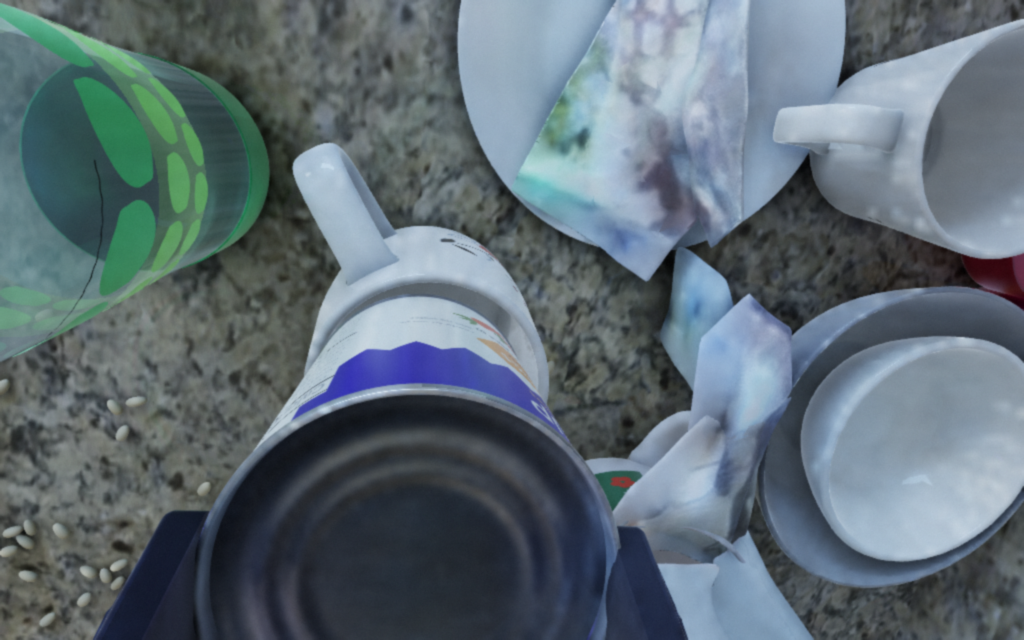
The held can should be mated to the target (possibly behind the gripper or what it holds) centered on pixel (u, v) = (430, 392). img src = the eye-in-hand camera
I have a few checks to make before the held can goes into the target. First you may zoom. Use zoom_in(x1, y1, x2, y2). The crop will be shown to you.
zoom_in(110, 140, 610, 640)
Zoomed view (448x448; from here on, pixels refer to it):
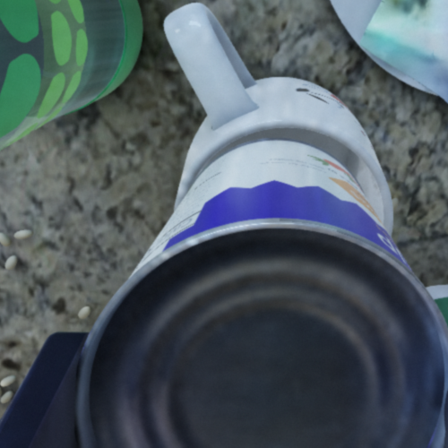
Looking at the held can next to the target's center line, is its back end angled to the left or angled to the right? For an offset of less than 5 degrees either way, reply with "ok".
ok
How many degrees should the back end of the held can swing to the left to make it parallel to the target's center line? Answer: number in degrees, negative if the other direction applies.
-1
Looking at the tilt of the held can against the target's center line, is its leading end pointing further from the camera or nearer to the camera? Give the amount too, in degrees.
6 degrees further
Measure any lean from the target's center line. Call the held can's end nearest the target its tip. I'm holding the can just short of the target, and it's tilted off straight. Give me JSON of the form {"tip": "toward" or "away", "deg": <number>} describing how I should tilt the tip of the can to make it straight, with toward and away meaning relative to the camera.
{"tip": "toward", "deg": 6}
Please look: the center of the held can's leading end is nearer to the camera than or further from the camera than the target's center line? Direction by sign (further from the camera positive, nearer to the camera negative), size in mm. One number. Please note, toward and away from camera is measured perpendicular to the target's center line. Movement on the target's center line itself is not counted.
0
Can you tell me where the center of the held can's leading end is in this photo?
[277, 231]
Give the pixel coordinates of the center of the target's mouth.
[286, 226]
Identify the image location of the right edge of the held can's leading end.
[371, 225]
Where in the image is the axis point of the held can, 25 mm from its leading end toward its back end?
[276, 253]
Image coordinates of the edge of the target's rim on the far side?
[291, 315]
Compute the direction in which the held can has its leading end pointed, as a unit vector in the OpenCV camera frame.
[-0.14, -0.18, 0.97]
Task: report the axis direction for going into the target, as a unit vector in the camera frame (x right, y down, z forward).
[-0.16, -0.28, 0.95]
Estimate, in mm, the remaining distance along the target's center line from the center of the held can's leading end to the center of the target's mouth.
6 mm
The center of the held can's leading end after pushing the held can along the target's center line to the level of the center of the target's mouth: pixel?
[276, 226]
